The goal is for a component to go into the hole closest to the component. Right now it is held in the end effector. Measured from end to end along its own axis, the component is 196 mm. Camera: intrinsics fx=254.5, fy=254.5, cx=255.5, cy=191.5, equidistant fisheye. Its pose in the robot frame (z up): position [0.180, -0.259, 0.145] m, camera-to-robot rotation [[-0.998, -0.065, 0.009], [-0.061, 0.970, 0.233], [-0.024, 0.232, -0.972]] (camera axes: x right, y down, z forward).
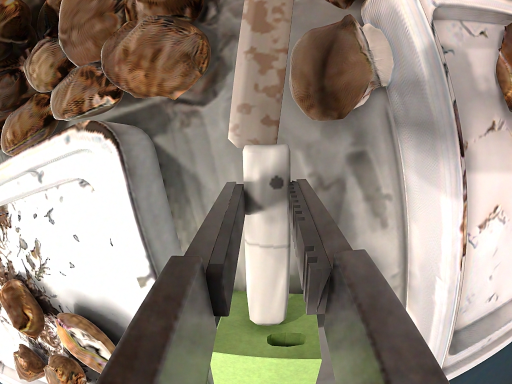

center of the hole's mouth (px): (286, 339)
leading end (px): (267, 322)
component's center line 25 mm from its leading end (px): (268, 293)
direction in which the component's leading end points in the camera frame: [0.02, 0.91, 0.42]
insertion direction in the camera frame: [0.00, 0.97, 0.23]
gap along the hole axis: 3.0 mm
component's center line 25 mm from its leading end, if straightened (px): (268, 286)
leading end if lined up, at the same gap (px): (287, 335)
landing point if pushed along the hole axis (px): (267, 326)

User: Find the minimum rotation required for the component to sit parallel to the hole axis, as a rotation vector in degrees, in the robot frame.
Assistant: [11, 1, -1]

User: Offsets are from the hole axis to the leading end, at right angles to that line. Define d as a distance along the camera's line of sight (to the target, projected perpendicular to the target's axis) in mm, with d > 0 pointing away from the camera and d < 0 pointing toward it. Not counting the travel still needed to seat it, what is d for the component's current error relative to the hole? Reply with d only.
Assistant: 10.0

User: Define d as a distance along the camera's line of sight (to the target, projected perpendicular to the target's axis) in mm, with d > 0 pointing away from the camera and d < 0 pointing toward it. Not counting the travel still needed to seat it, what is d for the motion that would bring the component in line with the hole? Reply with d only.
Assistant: -10.0

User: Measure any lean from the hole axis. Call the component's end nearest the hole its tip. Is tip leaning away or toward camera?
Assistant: away

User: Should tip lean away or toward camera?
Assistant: toward

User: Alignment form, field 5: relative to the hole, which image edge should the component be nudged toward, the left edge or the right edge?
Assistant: Right edge

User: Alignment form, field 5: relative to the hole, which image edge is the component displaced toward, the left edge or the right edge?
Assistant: Left edge
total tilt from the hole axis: 12 deg
